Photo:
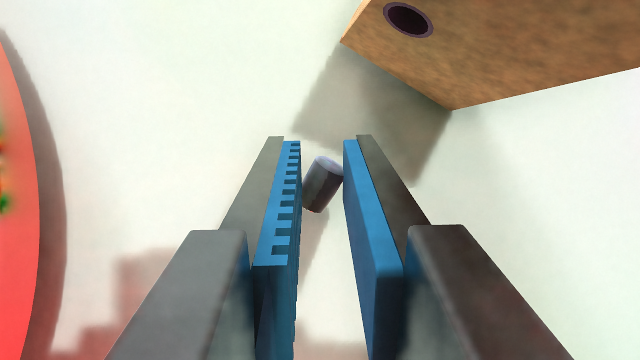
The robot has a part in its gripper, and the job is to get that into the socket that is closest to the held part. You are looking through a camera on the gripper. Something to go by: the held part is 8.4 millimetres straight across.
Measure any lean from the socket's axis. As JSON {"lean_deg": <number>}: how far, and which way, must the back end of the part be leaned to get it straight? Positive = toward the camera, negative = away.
{"lean_deg": 22}
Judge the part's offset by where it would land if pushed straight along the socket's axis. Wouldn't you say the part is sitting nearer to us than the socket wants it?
No
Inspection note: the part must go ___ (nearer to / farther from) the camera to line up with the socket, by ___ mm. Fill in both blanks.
Nearer to, 6.2 mm
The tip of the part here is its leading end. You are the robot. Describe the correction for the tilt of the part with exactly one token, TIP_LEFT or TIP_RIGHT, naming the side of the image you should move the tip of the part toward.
TIP_LEFT
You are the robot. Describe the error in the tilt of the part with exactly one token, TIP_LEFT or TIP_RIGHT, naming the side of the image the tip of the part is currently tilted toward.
TIP_RIGHT
